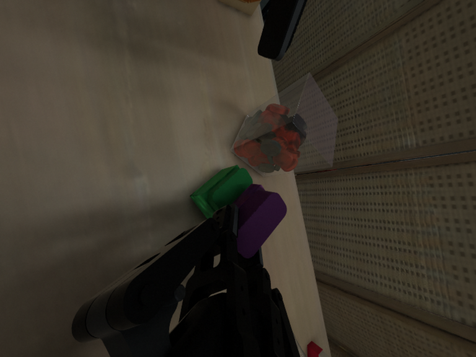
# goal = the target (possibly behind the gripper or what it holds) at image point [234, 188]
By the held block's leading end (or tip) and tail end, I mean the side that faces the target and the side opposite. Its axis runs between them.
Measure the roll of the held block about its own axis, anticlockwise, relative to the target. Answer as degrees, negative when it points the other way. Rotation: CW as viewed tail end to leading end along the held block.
4

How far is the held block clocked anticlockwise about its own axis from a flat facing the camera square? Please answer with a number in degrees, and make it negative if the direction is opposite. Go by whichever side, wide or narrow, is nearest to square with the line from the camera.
-22

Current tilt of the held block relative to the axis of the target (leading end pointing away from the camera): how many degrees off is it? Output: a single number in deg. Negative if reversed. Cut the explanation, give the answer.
7

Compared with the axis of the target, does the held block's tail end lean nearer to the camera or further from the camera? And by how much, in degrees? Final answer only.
nearer, 7 deg

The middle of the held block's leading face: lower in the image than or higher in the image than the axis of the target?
lower

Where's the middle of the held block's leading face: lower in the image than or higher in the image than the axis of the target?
lower

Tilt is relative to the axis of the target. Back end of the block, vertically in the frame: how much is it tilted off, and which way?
9°, down

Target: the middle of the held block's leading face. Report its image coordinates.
(240, 213)

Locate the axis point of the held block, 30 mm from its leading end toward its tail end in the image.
(256, 221)

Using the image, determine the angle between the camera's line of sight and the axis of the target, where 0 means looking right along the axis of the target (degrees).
35 deg

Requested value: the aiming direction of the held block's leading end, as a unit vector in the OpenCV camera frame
[-0.48, -0.04, 0.88]

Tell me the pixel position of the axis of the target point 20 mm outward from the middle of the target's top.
(246, 187)

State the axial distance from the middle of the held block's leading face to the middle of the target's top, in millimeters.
8 mm

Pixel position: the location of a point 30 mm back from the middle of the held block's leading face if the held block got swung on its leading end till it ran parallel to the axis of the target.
(259, 215)

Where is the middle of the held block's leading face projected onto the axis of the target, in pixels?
(239, 188)

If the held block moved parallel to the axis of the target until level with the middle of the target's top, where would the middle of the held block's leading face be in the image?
(235, 212)
